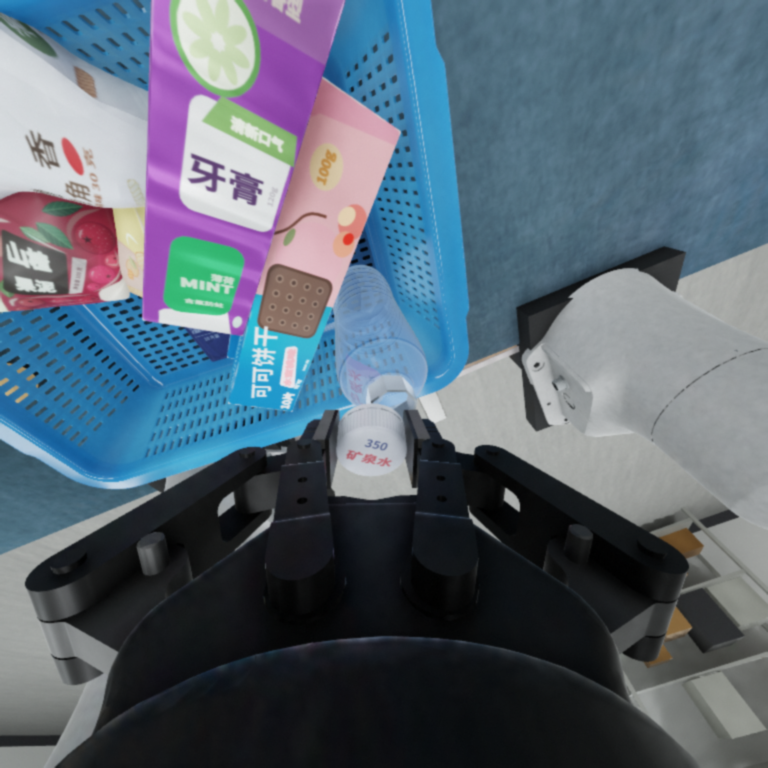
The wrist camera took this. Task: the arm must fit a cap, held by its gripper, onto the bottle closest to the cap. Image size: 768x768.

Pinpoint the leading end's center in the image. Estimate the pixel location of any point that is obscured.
(371, 428)
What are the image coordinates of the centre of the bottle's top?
(393, 408)
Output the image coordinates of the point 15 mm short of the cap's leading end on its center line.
(371, 451)
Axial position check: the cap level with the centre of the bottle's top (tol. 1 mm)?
no
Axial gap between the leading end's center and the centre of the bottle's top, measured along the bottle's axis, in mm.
13.1 mm
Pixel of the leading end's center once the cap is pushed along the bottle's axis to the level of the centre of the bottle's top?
(368, 411)
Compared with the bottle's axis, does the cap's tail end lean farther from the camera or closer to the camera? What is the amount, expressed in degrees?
closer, 3 degrees
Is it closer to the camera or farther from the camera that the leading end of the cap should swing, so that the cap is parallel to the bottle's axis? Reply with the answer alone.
closer
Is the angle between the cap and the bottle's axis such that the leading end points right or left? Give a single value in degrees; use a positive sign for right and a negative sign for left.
7
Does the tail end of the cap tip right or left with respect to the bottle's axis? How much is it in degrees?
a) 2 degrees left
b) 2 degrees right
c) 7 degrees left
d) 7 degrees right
c
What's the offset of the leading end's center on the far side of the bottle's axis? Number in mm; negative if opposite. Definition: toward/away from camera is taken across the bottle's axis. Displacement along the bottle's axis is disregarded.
-2.4
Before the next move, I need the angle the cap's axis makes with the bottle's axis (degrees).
7 degrees
